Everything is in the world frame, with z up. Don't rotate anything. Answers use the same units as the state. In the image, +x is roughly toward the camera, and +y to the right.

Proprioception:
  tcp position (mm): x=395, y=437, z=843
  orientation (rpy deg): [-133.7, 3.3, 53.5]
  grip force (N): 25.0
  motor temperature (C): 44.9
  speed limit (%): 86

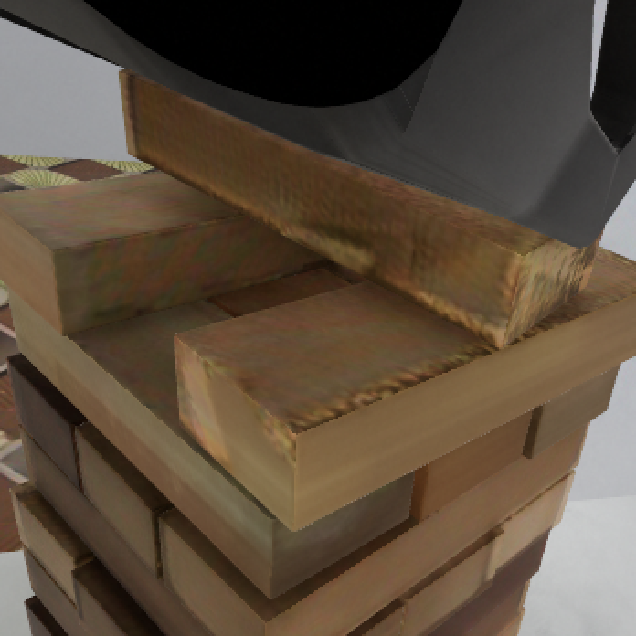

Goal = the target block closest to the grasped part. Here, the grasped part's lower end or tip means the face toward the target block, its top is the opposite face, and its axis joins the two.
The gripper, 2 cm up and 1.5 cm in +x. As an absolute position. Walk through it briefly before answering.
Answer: Now at x=395, y=437, z=843
Move by x=15, y=0, z=20
x: 395 + 15 = 410
y: 437 + 0 = 437
z: 843 + 20 = 863
Final answer: x=410, y=437, z=863
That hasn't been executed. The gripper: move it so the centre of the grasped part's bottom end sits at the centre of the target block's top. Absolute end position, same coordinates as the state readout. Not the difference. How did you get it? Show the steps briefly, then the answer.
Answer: Now at x=395, y=437, z=843
Move by x=1, y=-1, z=-16
x: 395 + 1 = 396
y: 437 - 1 = 436
z: 843 - 16 = 827
Final answer: x=396, y=436, z=827
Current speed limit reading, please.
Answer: 86%
